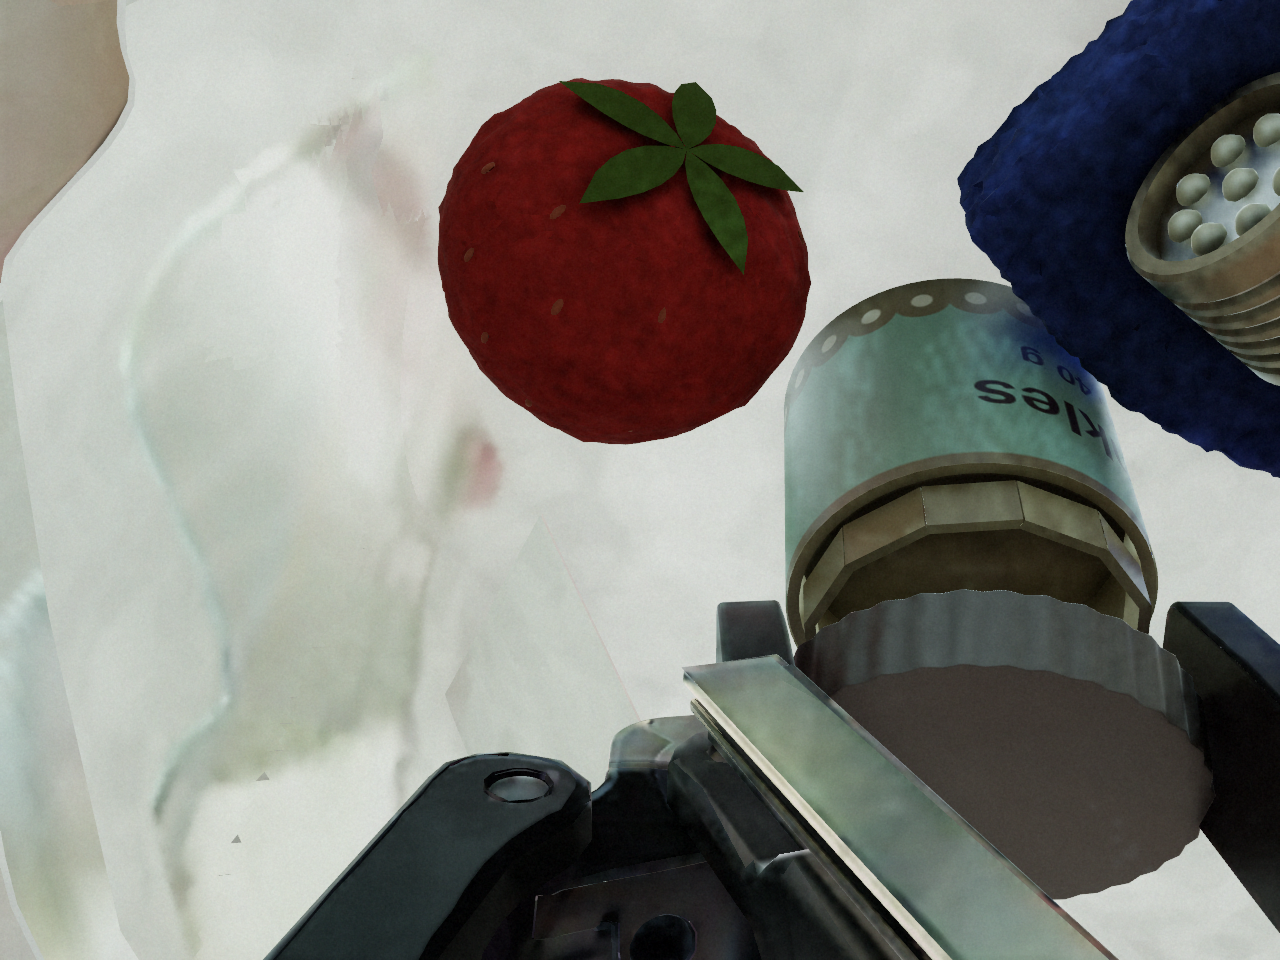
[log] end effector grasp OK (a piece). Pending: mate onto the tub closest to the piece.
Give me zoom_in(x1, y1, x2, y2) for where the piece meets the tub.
zoom_in(600, 280, 1280, 960)
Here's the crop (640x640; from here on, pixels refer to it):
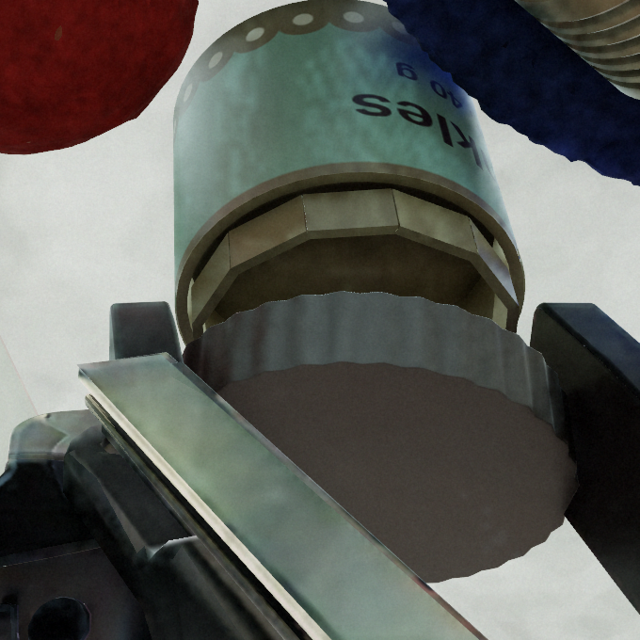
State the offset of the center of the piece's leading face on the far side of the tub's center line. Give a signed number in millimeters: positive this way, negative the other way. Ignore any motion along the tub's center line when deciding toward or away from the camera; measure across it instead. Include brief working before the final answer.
Leading end at (357, 417), tub at (352, 346)
Gap along the axis ≈ 13.6 mm
Pushed straight on, it lands at (345, 337)
Its miss has a component of 10.3 px toward the camera
Scale that way ≈ 5.25 px/mm
Offset = 10.3 / 5.25 = 2.0 mm
Answer: -2.0
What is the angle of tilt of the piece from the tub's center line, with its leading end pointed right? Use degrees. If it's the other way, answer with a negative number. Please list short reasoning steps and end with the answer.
Leading end at (357, 417)
10 mm back along its center line: (358, 488)
If it were straight, that would be at (366, 483)
The difference has a component of 8.9 px left
At about 8.69 px/mm, that's 8.9 / 8.69 = 1.0 mm
Its back end leans asin(1.0 / 10) = 6° that way, so its leading end points right
Answer: 6
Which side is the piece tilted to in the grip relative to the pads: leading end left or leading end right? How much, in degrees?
right, 9°
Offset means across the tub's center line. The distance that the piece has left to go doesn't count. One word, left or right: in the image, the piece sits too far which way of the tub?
left
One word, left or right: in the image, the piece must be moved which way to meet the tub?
right
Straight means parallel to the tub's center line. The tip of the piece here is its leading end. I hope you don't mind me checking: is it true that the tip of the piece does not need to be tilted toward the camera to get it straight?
Yes
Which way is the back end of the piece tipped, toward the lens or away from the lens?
Away from the lens
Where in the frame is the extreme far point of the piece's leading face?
(374, 521)
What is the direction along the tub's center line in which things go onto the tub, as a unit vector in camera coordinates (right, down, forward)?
[0.07, -0.64, 0.76]
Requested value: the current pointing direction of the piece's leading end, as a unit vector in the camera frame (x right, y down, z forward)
[0.15, -0.72, 0.68]
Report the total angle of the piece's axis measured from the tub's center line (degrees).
8°
